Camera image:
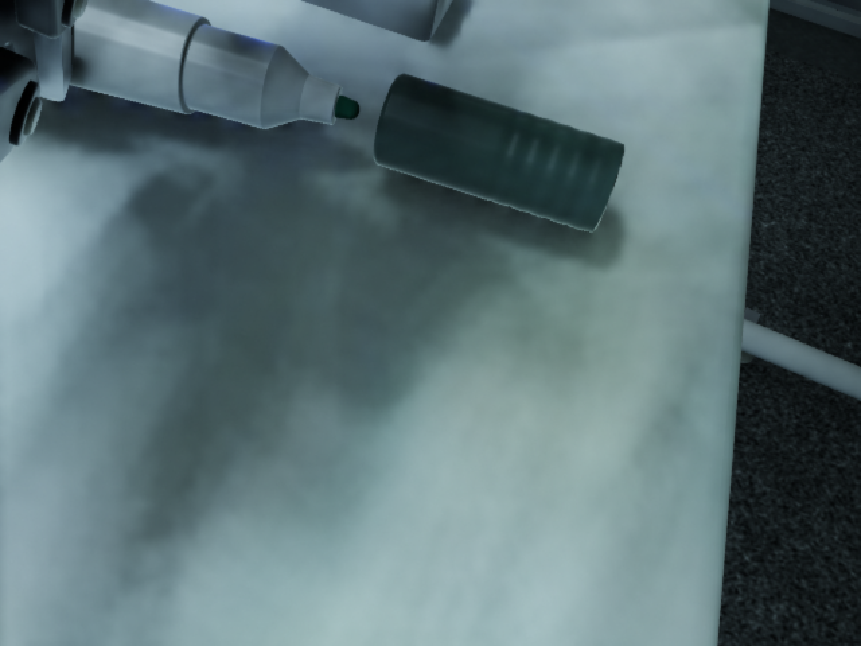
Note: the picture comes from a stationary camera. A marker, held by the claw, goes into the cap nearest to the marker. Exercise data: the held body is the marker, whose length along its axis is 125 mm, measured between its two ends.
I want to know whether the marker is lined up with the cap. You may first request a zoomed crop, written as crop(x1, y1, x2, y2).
crop(180, 0, 440, 260)
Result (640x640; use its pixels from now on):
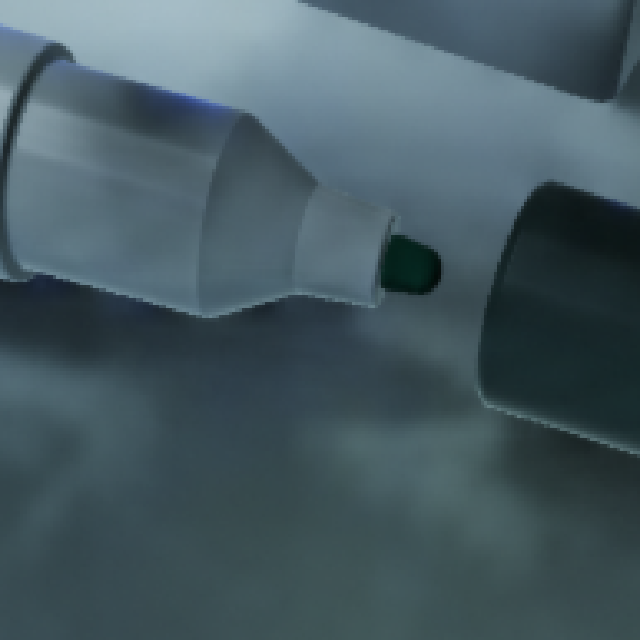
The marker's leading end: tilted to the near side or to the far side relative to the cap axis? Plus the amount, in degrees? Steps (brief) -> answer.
Leading end at [440, 275]
30 mm back along its center line: [44, 165]
If it were straight, that would be at [65, 154]
The difference has a component of 21.3 px to the near side
At about 6.09 px/mm, that's 21.3 / 6.09 = 3.5 mm
Its tail end leans asin(3.5 / 30) = 7° that way, so its leading end points to the far side
Answer: 7 degrees to the far side
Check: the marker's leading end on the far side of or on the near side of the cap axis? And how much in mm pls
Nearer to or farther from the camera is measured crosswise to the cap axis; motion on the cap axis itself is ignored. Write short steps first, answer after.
Leading end at [440, 275], cap at [513, 293]
Gap along the axis ≈ 5.2 mm
Pushed straight in, it lands at [506, 297]
Its miss has a component of 5.7 px to the near side
Scale that way ≈ 2.71 px/mm
Offset = 5.7 / 2.71 = 2.1 mm
Answer: 2.1 mm to the near side
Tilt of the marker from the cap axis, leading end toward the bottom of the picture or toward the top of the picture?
up
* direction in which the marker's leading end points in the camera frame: [0.97, 0.26, 0.04]
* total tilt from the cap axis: 7 degrees
